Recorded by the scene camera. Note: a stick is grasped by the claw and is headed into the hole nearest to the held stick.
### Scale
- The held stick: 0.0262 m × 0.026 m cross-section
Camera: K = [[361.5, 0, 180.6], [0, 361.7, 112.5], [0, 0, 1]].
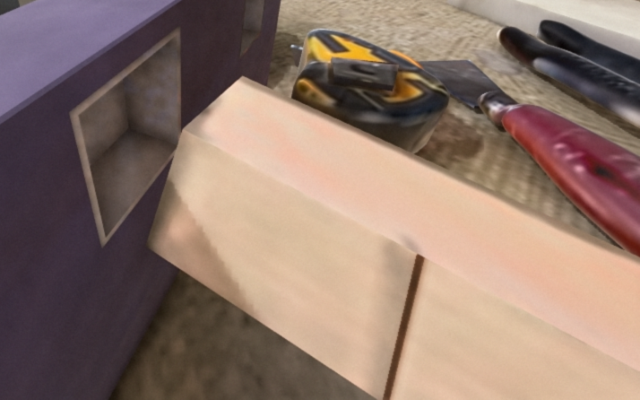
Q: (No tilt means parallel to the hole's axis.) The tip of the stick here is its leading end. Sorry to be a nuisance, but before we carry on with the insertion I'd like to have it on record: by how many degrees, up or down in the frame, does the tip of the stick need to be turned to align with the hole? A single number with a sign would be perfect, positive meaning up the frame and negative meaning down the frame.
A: -9°
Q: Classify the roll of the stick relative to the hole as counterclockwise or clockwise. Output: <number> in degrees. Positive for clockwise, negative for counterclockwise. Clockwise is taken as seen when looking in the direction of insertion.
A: 11
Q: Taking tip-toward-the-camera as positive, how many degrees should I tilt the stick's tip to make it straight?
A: -6 degrees
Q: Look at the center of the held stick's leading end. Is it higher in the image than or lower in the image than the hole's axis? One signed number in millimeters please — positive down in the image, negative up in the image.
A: 0.4
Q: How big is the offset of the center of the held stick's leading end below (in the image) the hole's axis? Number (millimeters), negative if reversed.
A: 0.4
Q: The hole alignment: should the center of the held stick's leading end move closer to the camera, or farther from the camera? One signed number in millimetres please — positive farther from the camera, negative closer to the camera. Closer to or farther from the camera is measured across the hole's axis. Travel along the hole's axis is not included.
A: 1.7
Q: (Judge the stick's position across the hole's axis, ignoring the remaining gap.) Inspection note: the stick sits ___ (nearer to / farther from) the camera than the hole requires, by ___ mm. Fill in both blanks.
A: Nearer to, 1.7 mm
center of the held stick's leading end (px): (196, 156)
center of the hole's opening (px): (141, 134)
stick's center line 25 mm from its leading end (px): (324, 226)
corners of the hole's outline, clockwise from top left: (78, 115), (176, 34), (178, 145), (105, 238)
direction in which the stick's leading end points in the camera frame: [-0.85, -0.44, 0.28]
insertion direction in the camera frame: [-0.88, -0.28, 0.37]
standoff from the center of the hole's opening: 13.2 mm
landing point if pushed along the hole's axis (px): (137, 135)
